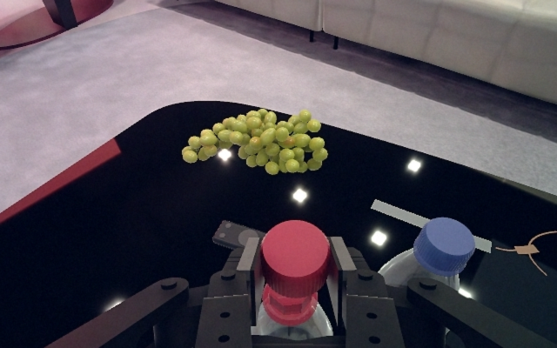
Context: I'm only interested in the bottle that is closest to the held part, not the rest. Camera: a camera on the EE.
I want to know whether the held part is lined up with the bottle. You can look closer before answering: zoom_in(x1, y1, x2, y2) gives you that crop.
zoom_in(190, 178, 360, 348)
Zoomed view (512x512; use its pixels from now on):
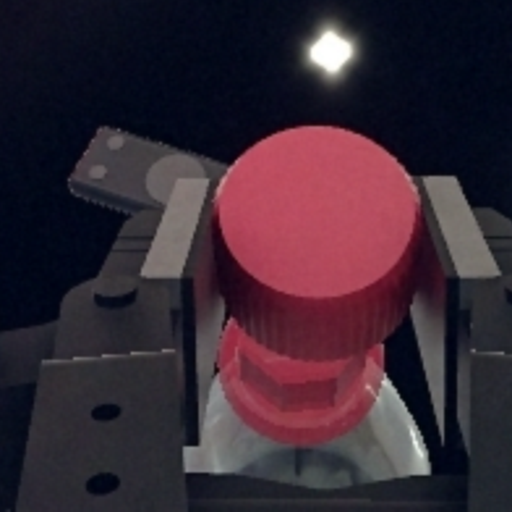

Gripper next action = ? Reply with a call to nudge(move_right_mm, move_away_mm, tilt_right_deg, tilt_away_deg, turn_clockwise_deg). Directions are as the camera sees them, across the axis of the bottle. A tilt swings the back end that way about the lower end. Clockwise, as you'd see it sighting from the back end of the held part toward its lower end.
nudge(-2.7, 8.0, 1, 1, 0)
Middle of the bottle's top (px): (300, 317)
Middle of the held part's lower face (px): (317, 263)
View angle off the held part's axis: 28°
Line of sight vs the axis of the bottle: 26°
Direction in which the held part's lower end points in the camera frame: [0.04, 0.69, 0.72]
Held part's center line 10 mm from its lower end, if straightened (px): (317, 227)
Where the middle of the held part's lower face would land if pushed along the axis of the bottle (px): (315, 361)
